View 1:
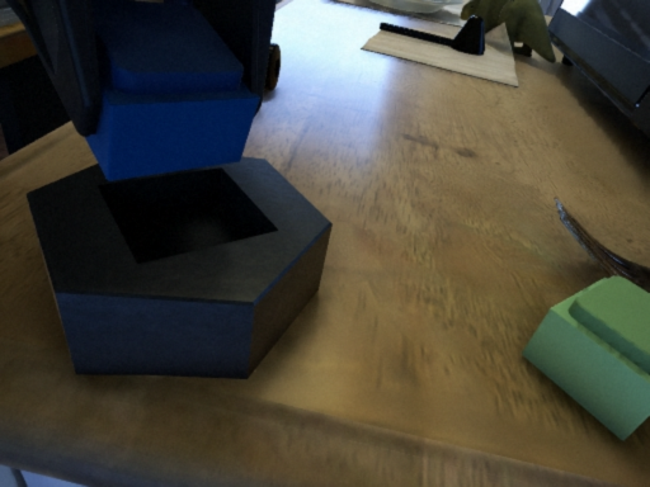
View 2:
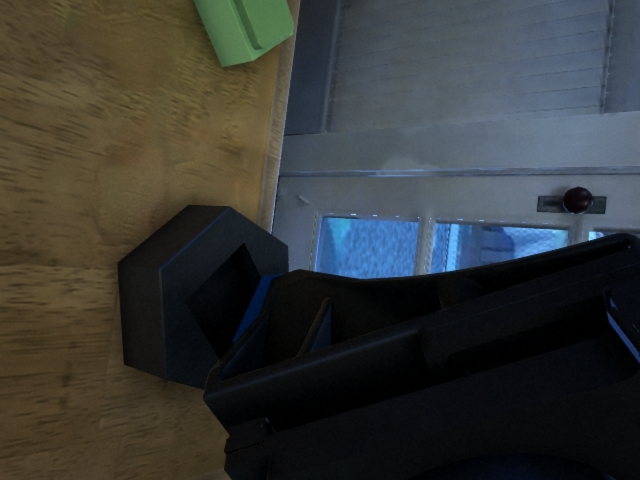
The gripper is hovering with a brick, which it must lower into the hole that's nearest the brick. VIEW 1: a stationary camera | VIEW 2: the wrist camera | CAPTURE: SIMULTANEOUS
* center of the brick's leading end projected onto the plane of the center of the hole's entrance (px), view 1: (157, 198)
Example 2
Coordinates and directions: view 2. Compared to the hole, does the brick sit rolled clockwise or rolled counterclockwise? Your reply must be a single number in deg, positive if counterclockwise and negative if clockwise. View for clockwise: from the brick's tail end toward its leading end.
4.8
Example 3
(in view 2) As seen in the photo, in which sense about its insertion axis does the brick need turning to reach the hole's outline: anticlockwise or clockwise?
clockwise
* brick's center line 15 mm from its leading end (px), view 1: (158, 72)
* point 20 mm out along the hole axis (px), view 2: (271, 312)
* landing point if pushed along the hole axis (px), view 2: (229, 326)
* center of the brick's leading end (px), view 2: (267, 335)
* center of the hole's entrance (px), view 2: (234, 305)
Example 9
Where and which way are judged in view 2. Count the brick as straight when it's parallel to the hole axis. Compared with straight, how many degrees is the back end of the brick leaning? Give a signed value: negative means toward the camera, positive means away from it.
+7.0°
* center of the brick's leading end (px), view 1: (152, 126)
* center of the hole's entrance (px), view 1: (186, 207)
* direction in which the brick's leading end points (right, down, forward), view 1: [-0.36, 0.62, 0.70]
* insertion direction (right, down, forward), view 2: [-0.80, -0.06, 0.60]
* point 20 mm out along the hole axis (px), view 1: (185, 138)
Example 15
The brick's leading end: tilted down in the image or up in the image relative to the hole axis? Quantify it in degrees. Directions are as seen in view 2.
14.7° down
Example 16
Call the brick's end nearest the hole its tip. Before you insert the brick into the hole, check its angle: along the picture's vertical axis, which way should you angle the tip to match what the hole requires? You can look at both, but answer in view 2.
Up
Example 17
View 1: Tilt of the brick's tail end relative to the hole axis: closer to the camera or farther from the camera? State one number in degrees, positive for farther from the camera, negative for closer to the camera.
-14.1
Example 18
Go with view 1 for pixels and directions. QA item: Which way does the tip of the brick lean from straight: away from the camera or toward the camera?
The tip leans 14.1° away from the camera.
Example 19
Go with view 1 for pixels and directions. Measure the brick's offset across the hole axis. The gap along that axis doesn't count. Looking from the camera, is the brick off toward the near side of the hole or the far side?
Far side
